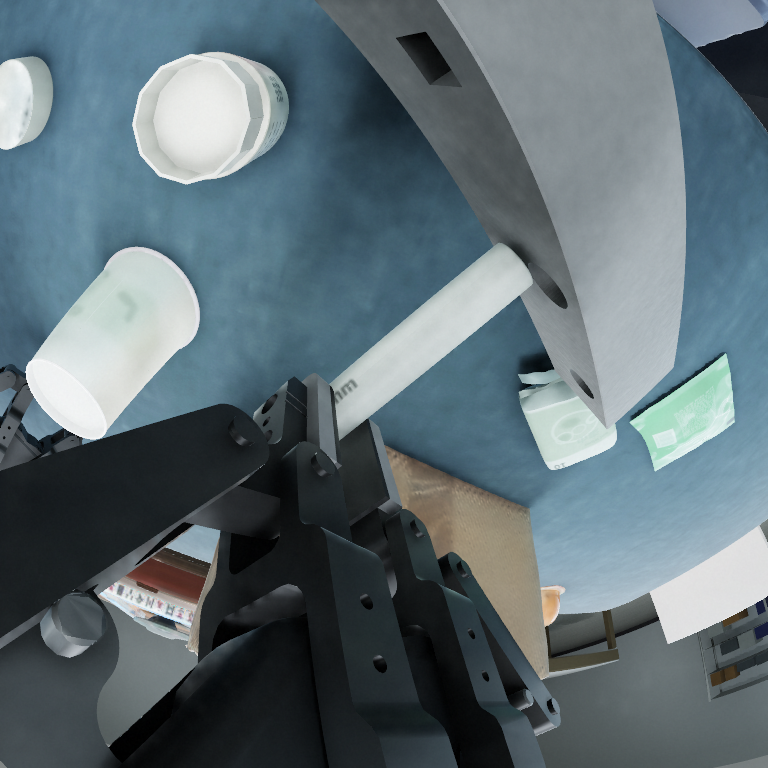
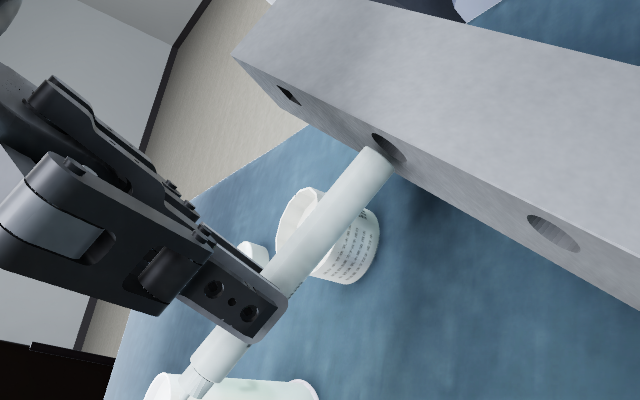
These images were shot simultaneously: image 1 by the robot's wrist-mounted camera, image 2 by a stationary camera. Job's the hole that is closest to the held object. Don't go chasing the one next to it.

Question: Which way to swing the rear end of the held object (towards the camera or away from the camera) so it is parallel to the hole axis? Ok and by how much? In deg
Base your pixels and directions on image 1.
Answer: 0°
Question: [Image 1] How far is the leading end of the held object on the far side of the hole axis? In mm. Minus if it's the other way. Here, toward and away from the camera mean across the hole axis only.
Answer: -0.6
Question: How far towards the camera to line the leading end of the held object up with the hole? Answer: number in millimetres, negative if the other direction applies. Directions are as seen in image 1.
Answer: -0.6
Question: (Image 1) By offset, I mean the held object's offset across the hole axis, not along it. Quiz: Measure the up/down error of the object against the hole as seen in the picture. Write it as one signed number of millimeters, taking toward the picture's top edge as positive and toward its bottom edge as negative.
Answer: +10.7 mm
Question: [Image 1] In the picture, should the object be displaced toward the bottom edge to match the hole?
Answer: Yes
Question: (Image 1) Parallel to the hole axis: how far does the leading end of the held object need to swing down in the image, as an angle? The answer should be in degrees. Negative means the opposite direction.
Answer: -1
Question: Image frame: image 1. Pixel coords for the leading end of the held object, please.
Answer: (516, 262)
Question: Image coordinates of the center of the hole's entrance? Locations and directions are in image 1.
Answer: (547, 285)
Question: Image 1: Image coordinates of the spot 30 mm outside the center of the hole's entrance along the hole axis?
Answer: (469, 352)
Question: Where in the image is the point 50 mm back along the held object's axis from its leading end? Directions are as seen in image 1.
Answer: (382, 372)
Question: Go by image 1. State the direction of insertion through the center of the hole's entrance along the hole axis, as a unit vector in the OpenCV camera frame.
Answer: [0.74, -0.63, -0.22]
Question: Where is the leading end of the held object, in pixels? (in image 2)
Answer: (380, 158)
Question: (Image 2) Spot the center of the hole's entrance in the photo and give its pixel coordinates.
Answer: (389, 147)
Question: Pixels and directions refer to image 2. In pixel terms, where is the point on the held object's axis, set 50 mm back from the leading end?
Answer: (298, 257)
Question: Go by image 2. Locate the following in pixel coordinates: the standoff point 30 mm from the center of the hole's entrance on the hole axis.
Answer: (337, 210)
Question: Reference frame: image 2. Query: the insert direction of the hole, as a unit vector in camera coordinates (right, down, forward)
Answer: [0.64, -0.77, 0.06]
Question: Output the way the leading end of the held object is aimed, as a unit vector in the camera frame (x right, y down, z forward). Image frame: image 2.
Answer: [0.64, -0.77, 0.04]
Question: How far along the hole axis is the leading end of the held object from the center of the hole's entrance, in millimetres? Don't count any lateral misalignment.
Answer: 2.9 mm
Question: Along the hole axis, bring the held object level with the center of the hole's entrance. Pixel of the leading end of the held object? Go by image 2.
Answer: (385, 152)
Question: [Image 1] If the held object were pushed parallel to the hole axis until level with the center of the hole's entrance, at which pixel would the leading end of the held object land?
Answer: (523, 256)
